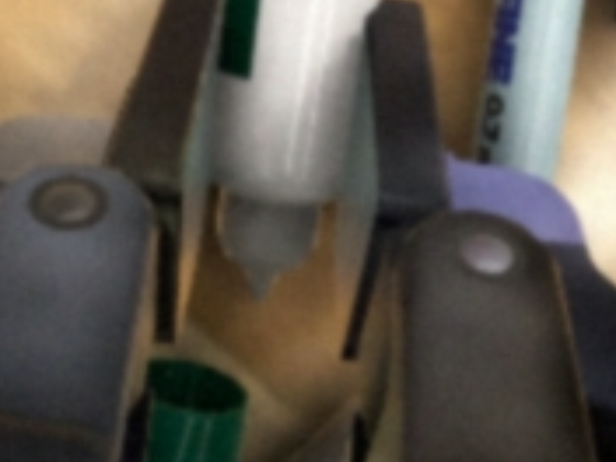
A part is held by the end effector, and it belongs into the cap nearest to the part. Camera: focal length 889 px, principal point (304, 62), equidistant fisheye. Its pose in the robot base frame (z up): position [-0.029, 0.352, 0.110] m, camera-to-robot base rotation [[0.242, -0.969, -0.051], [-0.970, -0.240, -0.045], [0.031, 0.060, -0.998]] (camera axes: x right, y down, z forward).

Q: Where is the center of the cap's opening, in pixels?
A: (188, 385)
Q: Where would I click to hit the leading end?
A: (258, 299)
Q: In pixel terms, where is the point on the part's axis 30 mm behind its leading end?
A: (295, 57)
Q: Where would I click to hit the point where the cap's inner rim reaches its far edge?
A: (195, 363)
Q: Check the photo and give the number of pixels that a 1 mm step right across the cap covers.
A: 8.3
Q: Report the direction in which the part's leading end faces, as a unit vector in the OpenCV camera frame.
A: [-0.15, 0.97, 0.19]
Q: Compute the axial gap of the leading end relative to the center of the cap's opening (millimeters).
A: 11.9 mm
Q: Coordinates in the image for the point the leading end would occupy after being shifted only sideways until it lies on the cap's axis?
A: (209, 296)
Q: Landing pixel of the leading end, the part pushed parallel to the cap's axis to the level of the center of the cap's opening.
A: (236, 385)
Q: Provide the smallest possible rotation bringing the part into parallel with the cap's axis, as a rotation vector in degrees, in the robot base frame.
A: [0, 7, -6]
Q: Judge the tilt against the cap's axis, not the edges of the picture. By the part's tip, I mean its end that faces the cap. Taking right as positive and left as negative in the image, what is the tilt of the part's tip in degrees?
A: 5°
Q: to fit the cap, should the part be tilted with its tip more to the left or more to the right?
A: left
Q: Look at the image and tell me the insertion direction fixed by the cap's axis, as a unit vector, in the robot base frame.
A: [-1.00, 0.00, 0.00]
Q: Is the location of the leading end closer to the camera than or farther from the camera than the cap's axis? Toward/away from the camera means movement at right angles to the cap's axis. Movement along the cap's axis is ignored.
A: Farther
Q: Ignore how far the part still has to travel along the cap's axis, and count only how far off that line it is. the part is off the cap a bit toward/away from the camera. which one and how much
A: away, 3.3 mm
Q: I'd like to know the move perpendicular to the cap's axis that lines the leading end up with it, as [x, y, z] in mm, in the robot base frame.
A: [0.0, 5.8, 3.1]
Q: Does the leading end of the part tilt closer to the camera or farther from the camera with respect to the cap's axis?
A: Farther
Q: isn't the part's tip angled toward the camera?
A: no
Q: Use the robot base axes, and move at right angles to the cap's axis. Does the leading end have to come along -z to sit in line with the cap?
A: No
